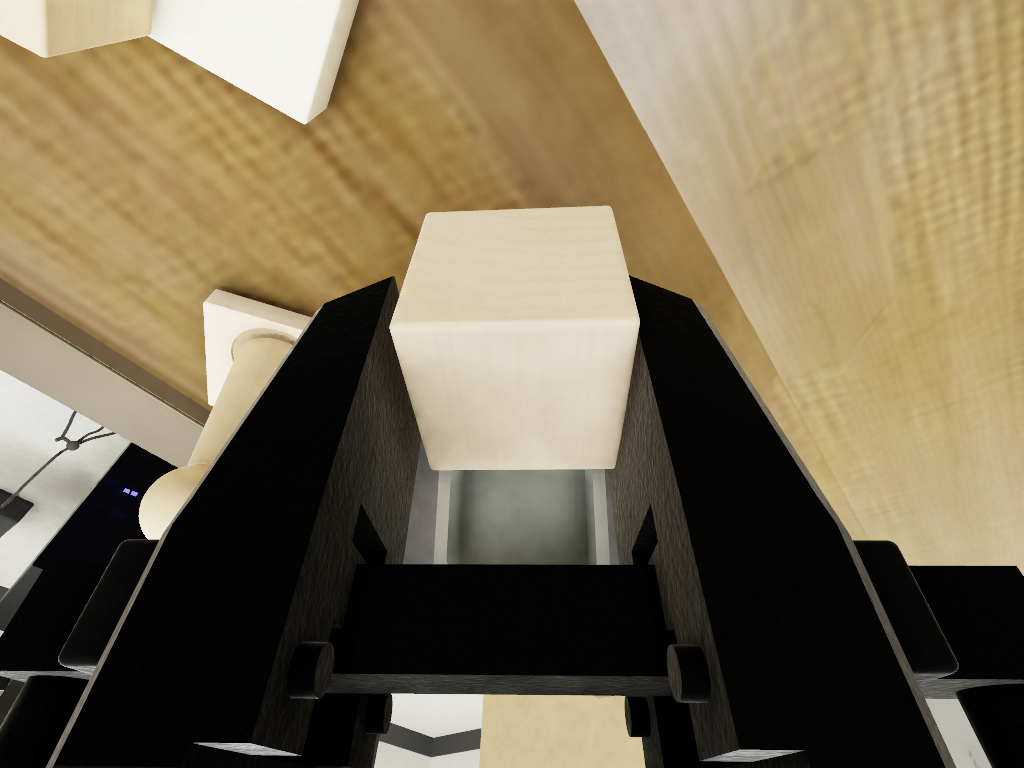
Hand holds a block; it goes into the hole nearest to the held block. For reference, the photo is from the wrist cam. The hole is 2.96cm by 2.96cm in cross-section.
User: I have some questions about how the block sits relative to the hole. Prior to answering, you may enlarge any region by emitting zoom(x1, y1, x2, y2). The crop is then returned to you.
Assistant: zoom(200, 210, 720, 730)
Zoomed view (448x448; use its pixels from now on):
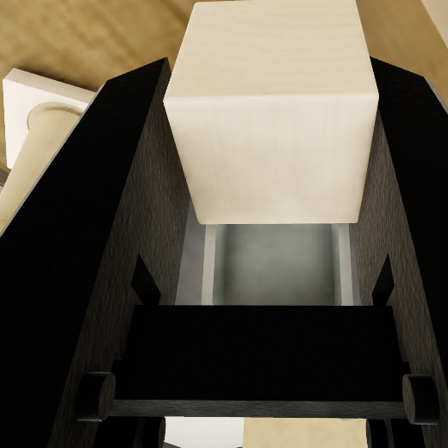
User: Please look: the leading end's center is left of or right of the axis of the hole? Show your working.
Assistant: Leading end at [278, 166], hole at [276, 240]
Gap along the axis ≈ 23.6 mm
Pushed straight in, it lands at [281, 195]
Its miss has a component of 5.5 px right
Scale that way ≈ 4.09 px/mm
Offset = 5.5 / 4.09 = 1.3 mm
Final answer: right
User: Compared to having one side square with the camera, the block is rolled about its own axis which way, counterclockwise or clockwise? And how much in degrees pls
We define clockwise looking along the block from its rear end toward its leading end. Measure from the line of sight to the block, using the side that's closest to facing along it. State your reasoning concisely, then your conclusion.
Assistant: Across its leading end, its midline runs from [208, 167] to [350, 165]
Square to the camera, that would run from [208, 170] to [349, 162]
So it's rolled about 3° clockwise
Final answer: clockwise, 3 degrees
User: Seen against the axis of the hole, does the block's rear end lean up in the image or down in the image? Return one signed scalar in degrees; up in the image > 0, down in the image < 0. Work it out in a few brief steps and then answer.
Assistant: Leading end at [278, 166]
20 mm back along its center line: [274, 83]
If it were straight, that would be at [274, 125]
The difference has a component of 47.4 px up in the image
At about 5.69 px/mm, that's 47.4 / 5.69 = 8.3 mm
Its rear end leans asin(8.3 / 20) = 25° that way, so its leading end points down in the image
Final answer: 25
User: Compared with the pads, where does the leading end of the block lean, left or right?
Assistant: right
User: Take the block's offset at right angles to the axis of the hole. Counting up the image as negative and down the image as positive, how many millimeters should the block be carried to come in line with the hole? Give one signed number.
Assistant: +11.1 mm
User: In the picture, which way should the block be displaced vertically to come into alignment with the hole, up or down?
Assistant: Down
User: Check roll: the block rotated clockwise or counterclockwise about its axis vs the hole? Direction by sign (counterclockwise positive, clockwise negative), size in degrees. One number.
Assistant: 0
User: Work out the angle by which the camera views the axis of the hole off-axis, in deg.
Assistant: 8 degrees
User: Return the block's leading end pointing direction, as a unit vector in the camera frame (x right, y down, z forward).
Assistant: [0.05, 0.71, 0.71]
